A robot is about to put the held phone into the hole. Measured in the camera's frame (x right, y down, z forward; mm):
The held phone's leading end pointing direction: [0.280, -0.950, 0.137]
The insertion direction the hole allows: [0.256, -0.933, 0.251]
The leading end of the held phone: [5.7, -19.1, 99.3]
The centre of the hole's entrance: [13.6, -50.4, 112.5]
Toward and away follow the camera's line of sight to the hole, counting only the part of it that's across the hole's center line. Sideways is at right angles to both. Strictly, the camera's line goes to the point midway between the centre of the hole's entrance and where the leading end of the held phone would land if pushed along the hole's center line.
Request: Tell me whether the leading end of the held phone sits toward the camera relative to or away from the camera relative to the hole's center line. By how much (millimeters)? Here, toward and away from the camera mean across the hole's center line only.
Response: toward, 5 mm
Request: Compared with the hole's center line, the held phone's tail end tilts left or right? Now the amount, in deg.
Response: left, 1°
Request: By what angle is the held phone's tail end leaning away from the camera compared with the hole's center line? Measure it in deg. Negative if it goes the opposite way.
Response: 7
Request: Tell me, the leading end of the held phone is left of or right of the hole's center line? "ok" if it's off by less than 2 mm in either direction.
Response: ok
